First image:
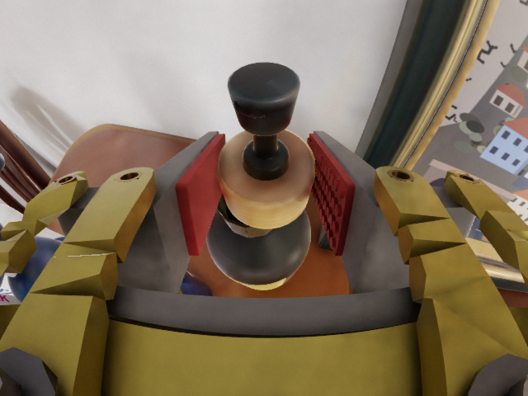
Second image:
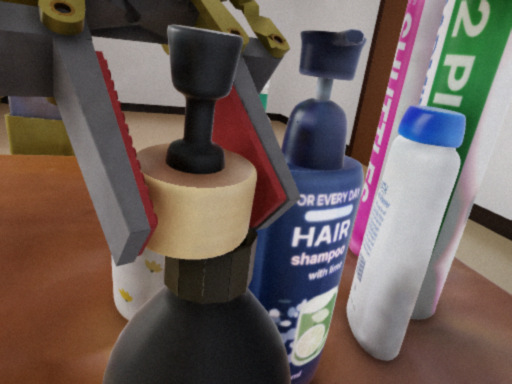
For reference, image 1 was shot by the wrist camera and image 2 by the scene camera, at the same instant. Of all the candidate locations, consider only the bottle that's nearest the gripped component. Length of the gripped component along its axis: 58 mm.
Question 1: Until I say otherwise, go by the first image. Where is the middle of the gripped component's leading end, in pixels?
(266, 190)

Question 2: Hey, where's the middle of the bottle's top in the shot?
(249, 194)

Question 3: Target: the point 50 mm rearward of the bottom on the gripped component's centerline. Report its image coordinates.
(264, 101)

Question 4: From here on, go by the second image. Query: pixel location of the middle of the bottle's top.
(211, 229)

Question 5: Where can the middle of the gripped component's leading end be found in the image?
(190, 225)

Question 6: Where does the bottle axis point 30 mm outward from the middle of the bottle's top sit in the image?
(218, 144)

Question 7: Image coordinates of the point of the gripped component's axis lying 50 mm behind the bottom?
(203, 63)

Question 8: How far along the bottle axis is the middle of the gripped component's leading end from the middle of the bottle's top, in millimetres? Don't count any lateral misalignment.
3 mm

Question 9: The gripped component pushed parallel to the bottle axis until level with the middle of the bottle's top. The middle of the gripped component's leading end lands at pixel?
(190, 234)

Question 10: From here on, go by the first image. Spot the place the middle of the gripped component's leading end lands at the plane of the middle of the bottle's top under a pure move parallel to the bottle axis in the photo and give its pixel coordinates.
(266, 193)

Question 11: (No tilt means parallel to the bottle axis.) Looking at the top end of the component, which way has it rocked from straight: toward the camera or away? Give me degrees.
Away from the camera, 5°

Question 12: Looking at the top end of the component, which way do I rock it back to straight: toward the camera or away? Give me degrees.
Toward the camera, 5°

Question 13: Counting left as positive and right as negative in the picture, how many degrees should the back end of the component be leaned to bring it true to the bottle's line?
2°

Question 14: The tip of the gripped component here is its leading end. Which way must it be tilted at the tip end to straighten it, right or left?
right
